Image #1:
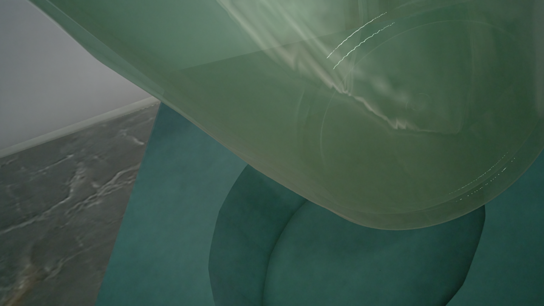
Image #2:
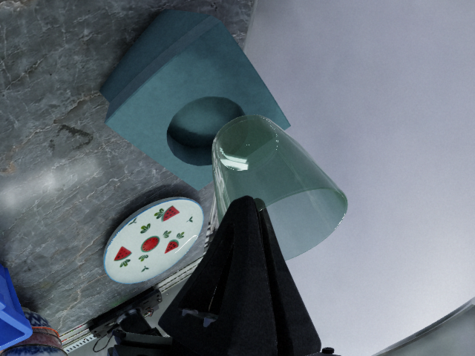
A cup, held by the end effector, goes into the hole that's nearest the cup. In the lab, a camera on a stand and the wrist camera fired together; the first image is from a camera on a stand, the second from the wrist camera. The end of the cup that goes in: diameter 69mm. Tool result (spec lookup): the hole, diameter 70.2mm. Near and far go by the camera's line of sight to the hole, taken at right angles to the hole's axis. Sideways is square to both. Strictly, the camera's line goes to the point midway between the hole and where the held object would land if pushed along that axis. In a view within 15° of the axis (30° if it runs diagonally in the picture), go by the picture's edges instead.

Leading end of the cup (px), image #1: (422, 110)
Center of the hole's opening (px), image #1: (334, 221)
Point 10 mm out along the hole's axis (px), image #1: (315, 200)
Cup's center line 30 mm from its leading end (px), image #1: (365, 23)
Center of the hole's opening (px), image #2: (208, 134)
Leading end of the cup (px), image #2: (246, 143)
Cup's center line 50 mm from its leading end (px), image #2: (266, 185)
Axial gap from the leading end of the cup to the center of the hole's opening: 11 mm
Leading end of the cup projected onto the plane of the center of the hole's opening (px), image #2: (242, 136)
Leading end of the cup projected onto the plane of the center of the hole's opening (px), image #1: (438, 137)
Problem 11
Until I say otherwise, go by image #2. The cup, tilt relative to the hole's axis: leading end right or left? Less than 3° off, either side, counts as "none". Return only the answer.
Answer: none
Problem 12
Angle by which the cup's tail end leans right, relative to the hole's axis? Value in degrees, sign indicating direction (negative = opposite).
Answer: -1
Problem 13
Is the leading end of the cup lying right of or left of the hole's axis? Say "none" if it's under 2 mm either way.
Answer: Right
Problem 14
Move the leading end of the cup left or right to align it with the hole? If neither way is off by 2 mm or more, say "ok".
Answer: Left
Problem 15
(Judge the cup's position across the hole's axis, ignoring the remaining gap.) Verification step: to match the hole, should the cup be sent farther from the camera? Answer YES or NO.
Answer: NO
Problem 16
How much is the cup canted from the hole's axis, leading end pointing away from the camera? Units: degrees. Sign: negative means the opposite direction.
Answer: +1
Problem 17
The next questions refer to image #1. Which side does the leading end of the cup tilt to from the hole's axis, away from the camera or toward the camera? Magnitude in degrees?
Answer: 0°
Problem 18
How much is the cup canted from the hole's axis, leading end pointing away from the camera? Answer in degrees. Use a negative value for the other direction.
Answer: 0
